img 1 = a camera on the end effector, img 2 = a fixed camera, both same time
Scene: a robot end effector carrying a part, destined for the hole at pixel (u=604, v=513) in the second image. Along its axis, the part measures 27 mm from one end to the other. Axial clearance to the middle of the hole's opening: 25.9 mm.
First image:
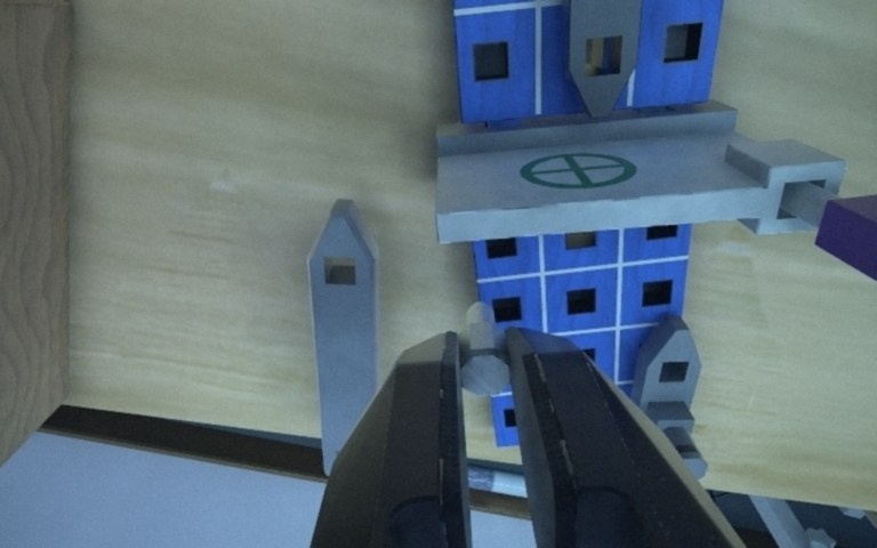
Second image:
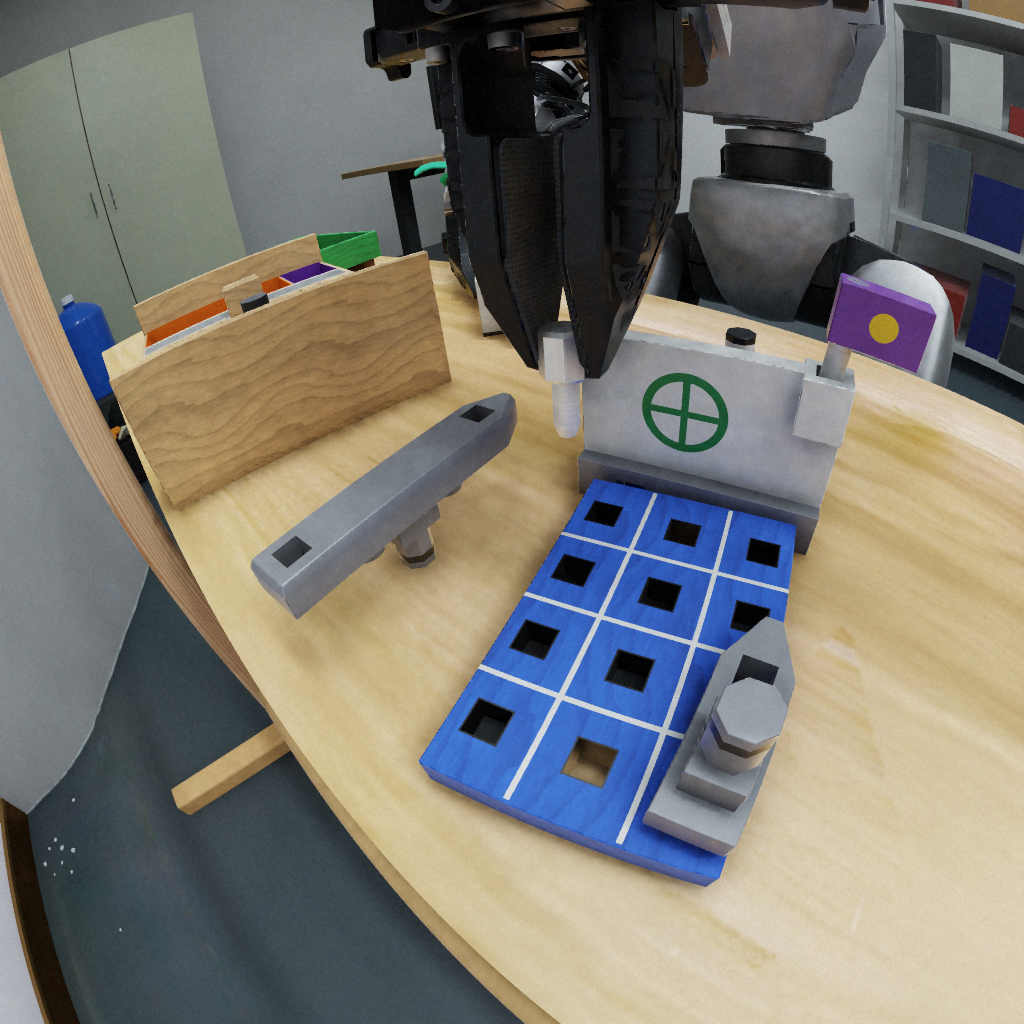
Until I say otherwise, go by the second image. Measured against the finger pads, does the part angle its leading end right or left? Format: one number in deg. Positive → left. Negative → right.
-2

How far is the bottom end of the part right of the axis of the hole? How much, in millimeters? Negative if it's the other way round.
-8.8

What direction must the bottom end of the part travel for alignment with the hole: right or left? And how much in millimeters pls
right, 8.8 mm

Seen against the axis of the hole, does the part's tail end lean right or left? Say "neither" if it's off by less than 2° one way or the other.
neither

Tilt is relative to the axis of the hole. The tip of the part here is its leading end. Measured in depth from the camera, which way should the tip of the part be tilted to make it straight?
Away from the camera

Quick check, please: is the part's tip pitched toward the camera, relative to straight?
Yes
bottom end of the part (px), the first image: (479, 308)
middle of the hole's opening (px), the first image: (501, 244)
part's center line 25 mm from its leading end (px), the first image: (484, 369)
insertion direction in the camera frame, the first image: [0.01, -0.48, 0.88]
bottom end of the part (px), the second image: (567, 434)
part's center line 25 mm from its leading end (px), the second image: (563, 335)
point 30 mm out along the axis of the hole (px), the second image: (603, 417)
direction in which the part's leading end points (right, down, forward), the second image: [0.08, 0.80, 0.59]
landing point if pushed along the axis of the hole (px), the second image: (571, 515)
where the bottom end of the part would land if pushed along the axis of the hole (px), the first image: (474, 259)

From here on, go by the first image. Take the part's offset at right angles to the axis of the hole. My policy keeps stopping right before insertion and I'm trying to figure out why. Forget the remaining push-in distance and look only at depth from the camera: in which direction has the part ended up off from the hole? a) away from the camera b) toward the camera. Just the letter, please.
a

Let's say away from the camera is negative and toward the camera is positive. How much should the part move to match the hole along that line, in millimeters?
+3.5 mm
